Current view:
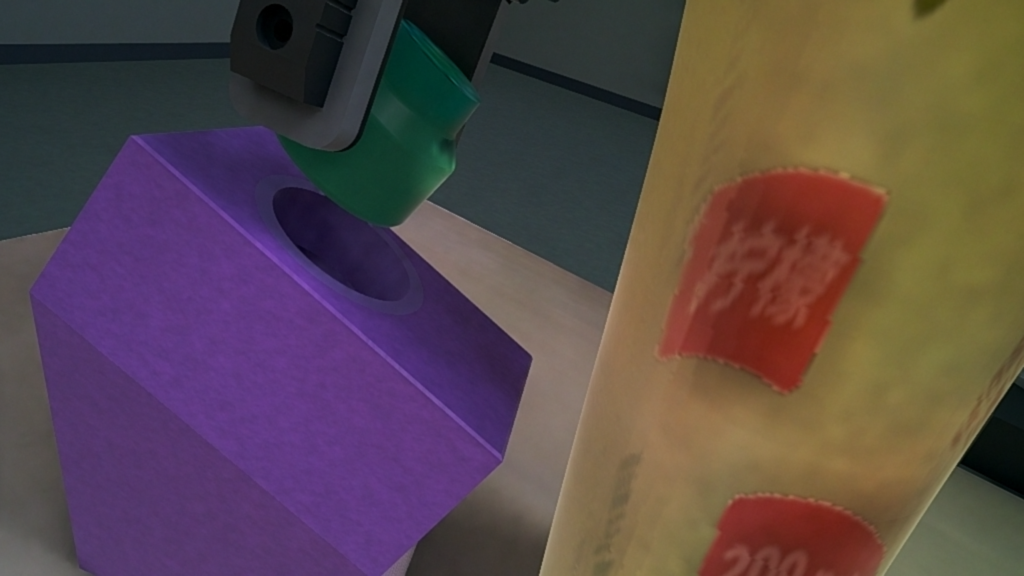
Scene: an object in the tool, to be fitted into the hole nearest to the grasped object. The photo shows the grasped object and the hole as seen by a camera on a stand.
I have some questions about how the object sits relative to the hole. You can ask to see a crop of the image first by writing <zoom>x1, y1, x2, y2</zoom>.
<zoom>0, 0, 490, 490</zoom>
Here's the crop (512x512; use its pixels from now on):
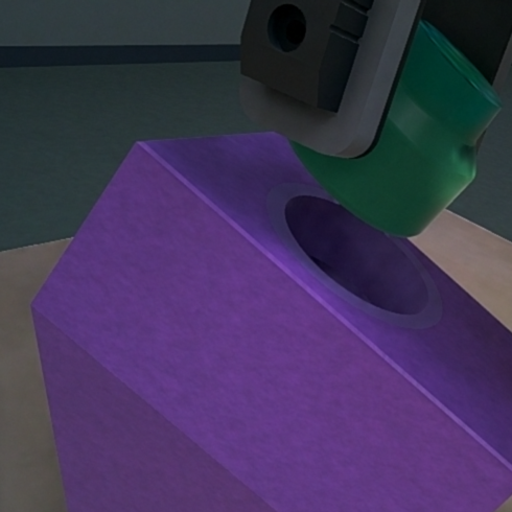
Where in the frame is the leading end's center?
(355, 175)
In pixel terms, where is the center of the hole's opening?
(360, 253)
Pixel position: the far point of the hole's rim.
(377, 228)
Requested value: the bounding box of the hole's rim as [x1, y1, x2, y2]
[284, 195, 428, 314]
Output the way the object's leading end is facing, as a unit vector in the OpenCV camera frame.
[-0.72, 0.63, 0.29]
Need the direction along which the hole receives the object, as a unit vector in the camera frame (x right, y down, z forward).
[-0.66, 0.69, 0.29]
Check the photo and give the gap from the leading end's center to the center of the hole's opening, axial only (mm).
15.1
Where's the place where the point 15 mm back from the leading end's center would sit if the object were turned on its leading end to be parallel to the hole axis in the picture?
(405, 112)
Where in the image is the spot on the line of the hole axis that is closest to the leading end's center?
(405, 199)
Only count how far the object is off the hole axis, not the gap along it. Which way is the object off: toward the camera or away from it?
Toward the camera, 7.6 mm.
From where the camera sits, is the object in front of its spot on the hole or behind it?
in front
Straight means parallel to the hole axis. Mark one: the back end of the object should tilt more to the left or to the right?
left
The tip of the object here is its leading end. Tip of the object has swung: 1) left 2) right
1
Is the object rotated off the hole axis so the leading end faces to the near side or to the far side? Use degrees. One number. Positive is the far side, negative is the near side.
1
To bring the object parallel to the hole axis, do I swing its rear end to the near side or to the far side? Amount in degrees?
1° to the far side
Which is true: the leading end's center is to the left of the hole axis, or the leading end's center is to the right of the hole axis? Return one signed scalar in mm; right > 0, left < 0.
-9.9
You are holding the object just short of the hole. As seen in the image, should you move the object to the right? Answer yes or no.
Yes
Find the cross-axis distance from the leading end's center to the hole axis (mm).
12.5
